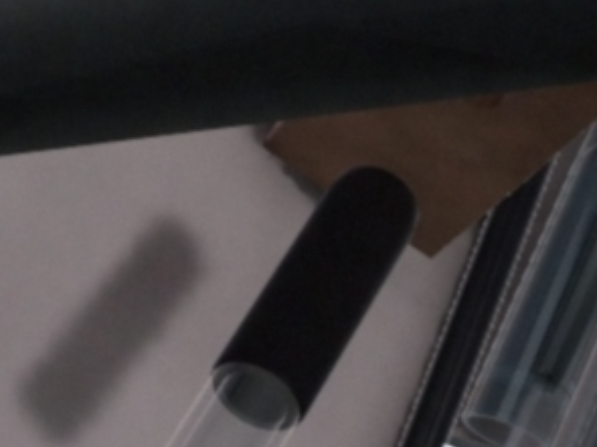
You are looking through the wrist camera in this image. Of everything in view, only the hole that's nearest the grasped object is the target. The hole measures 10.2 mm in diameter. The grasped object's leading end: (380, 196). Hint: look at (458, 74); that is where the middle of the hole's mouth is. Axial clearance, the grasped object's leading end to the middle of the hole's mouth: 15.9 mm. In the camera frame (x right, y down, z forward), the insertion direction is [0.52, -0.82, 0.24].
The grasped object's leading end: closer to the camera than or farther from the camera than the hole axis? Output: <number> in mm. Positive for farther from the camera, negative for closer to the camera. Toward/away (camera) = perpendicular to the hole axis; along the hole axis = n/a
-0.4
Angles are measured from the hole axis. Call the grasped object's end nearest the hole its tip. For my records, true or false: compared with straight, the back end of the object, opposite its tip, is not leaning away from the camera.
True
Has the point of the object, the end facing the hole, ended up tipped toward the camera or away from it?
Away from it
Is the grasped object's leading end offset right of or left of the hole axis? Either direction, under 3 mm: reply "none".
none
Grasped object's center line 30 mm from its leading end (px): (249, 407)
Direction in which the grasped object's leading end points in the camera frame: [0.47, -0.72, 0.51]
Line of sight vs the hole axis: 61.5°
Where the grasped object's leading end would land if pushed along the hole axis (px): (456, 71)
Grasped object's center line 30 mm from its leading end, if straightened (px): (228, 443)
